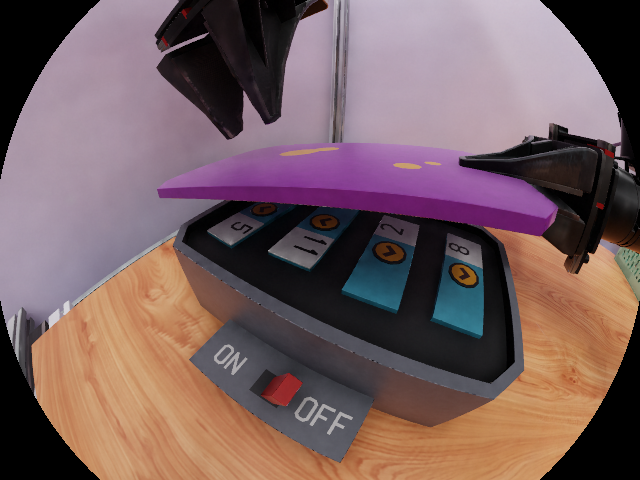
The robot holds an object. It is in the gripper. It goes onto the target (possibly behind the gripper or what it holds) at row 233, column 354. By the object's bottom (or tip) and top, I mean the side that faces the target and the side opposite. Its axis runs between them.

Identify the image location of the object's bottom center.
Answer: (338, 163)
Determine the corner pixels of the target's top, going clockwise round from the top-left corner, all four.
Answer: (161, 237), (283, 170), (500, 233), (524, 406)
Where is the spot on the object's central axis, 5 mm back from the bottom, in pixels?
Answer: (337, 155)
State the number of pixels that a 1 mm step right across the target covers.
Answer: 1.8
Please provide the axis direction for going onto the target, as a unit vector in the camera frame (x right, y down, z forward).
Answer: [-0.03, 0.81, 0.59]
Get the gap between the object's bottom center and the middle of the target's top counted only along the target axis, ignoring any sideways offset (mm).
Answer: 33 mm
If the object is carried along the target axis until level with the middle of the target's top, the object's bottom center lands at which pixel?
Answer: (334, 213)
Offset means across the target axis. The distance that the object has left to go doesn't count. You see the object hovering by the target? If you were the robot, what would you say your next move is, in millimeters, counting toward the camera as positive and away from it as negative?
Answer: +21 mm
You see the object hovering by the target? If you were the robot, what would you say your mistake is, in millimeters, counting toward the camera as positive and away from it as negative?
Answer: -21 mm
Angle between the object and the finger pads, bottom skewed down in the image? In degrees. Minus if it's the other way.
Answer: 89
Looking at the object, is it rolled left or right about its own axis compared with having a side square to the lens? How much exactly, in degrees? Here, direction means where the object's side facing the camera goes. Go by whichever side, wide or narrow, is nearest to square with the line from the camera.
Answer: left, 19°
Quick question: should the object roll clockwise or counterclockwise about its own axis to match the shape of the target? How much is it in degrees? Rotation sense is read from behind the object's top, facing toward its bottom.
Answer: clockwise, 7°
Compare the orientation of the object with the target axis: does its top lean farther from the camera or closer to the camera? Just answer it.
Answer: farther
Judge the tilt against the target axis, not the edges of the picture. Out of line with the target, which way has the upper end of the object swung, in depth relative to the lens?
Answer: Away from the lens
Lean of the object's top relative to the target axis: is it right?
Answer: no
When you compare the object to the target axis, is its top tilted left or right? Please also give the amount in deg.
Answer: left, 7°
